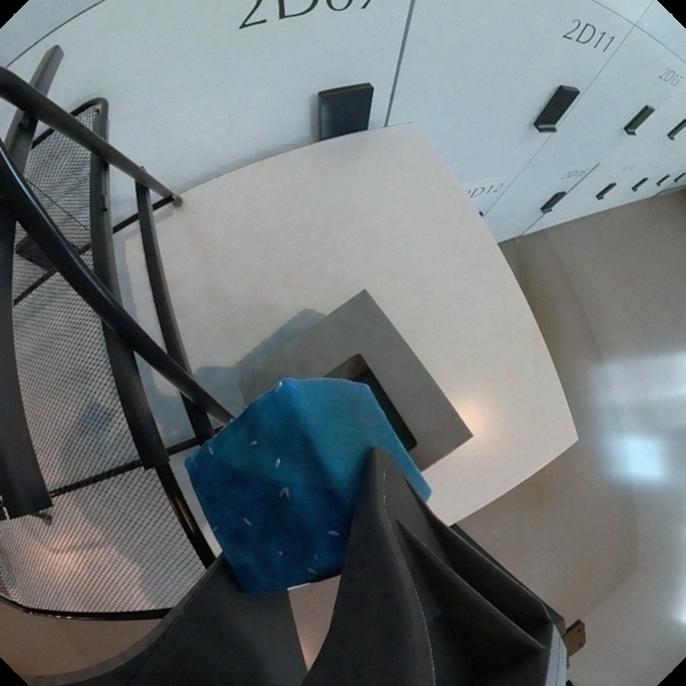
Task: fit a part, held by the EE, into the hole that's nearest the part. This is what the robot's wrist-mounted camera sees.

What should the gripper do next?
Tilt the part's tail end 12° toward the top of the picture and 7° to the near side, pivoting on its leading end. Roll it 3° counterclockwise, as seen from its tail end. Shift the part 19.0 mm toward the top of the picture and 12.6 mm to the far side. Then push it straight in.
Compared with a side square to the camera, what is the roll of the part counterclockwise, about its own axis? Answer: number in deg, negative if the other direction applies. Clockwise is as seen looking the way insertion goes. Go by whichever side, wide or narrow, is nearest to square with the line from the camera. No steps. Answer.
5
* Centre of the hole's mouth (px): (338, 428)
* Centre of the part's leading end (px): (345, 468)
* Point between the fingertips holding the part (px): (309, 491)
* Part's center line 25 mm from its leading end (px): (316, 481)
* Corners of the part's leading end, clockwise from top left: (274, 443), (365, 379), (435, 493), (327, 543)
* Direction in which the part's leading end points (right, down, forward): [0.45, 0.14, 0.88]
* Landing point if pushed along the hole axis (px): (356, 467)
